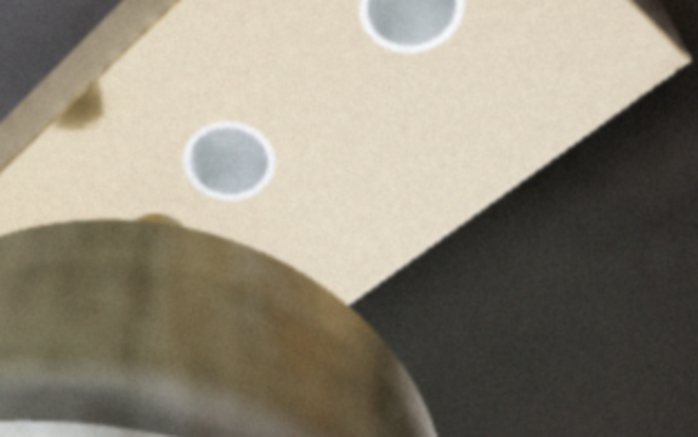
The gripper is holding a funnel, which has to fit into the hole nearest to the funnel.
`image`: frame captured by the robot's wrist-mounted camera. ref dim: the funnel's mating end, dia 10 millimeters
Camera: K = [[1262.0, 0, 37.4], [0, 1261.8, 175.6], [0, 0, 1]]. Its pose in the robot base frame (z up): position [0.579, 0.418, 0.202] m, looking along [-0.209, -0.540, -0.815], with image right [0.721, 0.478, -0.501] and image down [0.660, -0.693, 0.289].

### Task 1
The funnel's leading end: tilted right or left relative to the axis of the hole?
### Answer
left
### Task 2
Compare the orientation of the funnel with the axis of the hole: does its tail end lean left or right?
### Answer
right
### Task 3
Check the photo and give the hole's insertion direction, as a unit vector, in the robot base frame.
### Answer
[-0.38, 0.00, -0.92]
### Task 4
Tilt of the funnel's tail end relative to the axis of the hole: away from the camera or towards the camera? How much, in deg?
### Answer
towards, 10 degrees
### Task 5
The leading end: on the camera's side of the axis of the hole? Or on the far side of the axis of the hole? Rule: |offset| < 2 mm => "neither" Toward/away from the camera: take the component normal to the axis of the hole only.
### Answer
far side
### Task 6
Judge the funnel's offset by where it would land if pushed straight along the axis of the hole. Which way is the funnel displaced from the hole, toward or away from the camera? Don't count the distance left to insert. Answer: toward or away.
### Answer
away
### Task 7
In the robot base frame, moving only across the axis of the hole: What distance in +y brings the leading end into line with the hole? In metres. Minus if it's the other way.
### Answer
0.0091
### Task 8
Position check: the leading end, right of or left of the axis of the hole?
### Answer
left
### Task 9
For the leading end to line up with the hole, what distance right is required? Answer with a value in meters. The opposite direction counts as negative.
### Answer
0.0080
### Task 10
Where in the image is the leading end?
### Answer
(156, 247)
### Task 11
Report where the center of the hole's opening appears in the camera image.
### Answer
(228, 161)
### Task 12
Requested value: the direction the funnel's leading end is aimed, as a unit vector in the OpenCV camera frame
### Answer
[0.14, -0.38, 0.91]
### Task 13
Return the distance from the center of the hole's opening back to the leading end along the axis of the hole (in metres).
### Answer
0.0148 m
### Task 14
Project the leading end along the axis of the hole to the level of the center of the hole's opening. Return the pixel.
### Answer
(167, 189)
